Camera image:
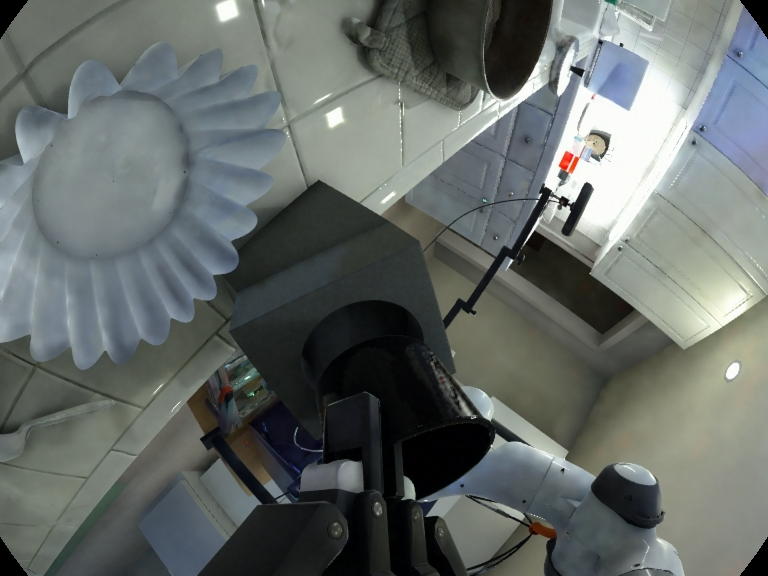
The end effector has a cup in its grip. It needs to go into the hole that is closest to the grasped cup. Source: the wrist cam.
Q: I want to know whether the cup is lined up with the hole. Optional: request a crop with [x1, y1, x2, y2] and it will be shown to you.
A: [290, 270, 540, 520]
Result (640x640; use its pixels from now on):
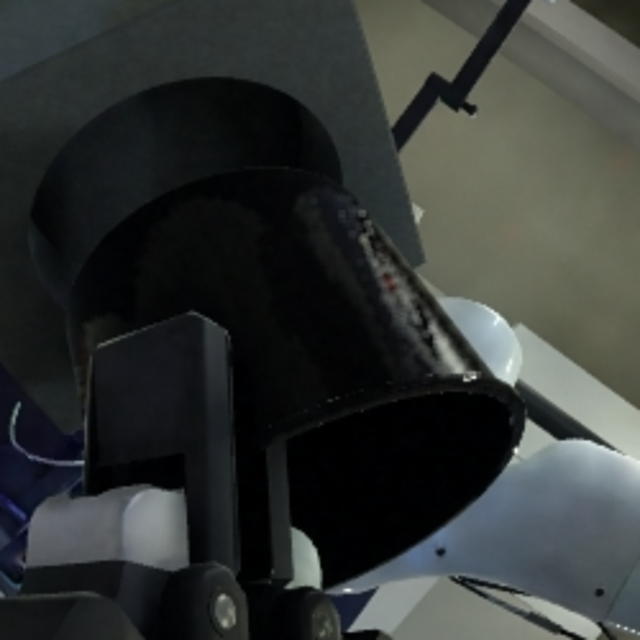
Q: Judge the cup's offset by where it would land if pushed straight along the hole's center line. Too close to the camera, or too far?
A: Too far.
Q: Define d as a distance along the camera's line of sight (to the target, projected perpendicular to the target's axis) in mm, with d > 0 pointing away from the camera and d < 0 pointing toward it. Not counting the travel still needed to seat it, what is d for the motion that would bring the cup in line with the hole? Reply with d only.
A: -8
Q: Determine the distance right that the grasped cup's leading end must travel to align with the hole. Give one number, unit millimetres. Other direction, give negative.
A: 0
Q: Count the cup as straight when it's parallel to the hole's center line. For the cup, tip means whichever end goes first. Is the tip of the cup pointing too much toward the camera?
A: Yes
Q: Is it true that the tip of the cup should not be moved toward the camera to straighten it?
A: Yes
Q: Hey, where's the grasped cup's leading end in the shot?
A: [222, 287]
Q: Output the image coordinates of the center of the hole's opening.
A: [192, 224]
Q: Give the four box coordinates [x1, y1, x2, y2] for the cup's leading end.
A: [67, 162, 365, 384]
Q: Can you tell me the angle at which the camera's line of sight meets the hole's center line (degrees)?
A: 40 deg
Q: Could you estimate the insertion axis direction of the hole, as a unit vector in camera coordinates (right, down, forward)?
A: [-0.31, -0.40, 0.86]
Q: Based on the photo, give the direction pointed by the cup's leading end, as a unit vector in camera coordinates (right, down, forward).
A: [-0.32, -0.48, 0.81]
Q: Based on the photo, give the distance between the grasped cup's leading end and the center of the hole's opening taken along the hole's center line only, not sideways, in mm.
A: 15 mm
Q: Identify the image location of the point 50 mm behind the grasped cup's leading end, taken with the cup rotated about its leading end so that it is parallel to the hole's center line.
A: [306, 462]
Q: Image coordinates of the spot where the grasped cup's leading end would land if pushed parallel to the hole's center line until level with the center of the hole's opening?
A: [204, 247]
